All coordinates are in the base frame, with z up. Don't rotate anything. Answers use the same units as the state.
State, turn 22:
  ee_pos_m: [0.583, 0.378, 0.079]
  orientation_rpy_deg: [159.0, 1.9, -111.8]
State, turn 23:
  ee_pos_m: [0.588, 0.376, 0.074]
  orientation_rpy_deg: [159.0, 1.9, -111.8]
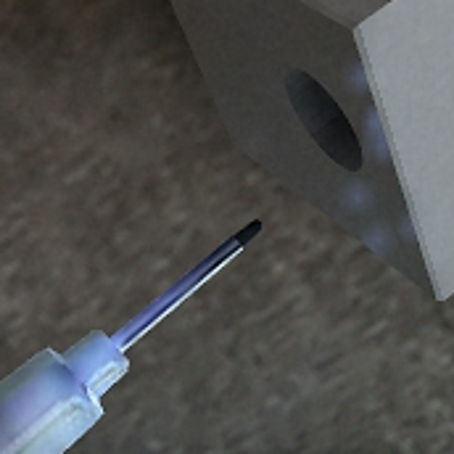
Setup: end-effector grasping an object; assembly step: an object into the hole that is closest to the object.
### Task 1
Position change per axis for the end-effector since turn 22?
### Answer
[0.005, -0.002, -0.005]
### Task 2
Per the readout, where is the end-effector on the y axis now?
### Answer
0.376
